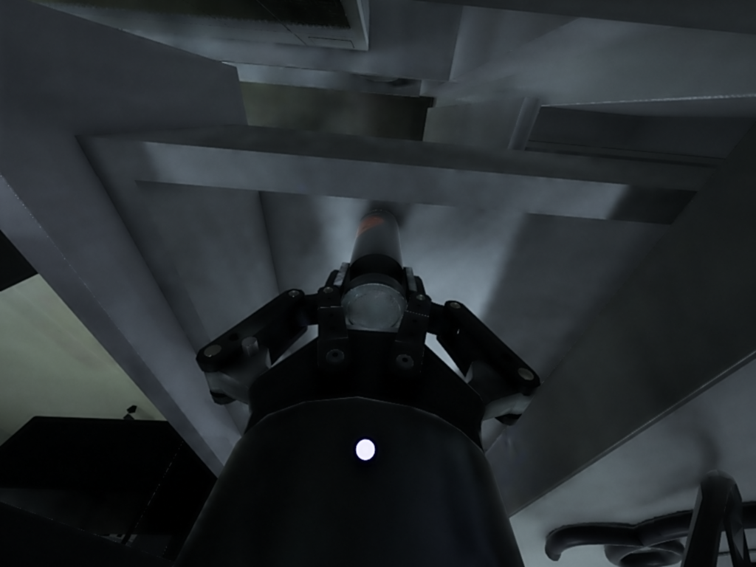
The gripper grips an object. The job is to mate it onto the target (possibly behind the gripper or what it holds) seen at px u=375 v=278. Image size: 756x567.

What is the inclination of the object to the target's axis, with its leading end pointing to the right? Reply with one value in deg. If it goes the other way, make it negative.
0

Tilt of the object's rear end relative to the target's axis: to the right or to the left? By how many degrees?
0°

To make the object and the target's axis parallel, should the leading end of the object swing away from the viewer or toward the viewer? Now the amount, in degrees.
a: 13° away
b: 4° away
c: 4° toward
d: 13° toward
c

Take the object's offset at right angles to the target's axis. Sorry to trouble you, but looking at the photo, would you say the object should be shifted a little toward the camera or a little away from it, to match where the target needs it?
toward

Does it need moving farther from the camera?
No.

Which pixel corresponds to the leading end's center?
(374, 300)

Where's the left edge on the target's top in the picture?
(347, 277)

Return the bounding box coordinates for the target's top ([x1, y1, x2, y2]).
[347, 253, 404, 300]

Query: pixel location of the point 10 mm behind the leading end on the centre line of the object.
(373, 310)

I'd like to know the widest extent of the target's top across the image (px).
57 px

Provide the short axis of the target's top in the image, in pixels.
47 px

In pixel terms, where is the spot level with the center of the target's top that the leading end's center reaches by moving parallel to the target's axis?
(374, 281)
